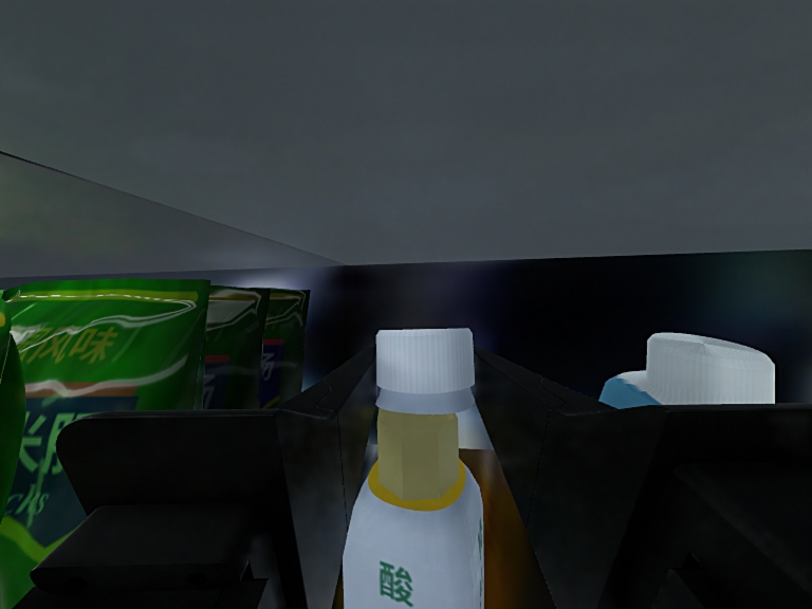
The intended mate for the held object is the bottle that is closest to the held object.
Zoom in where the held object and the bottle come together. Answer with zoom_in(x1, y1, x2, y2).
zoom_in(300, 310, 460, 470)
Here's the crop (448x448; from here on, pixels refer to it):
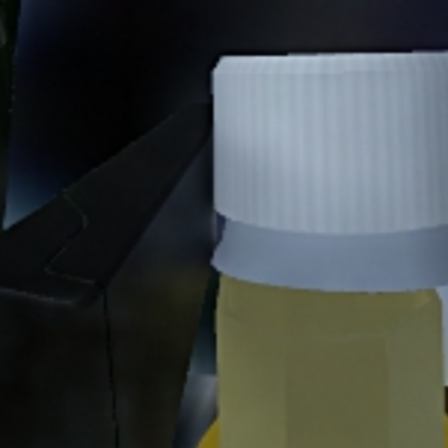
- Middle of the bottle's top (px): (326, 285)
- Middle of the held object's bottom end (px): (351, 249)
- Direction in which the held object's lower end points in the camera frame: [0.02, 1.00, -0.09]
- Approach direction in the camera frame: [0.02, 1.00, 0.04]
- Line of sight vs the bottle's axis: 65.7 degrees
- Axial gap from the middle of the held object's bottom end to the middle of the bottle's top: 5 mm
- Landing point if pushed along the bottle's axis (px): (352, 286)
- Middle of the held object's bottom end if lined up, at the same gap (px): (326, 248)
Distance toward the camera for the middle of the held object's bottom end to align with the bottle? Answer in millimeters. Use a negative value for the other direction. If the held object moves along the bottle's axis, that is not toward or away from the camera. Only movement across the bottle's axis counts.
0
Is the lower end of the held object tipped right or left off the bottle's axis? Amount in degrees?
0.5 degrees right
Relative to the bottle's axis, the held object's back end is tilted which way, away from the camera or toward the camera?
Away
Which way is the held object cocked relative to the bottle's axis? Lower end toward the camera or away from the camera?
Toward
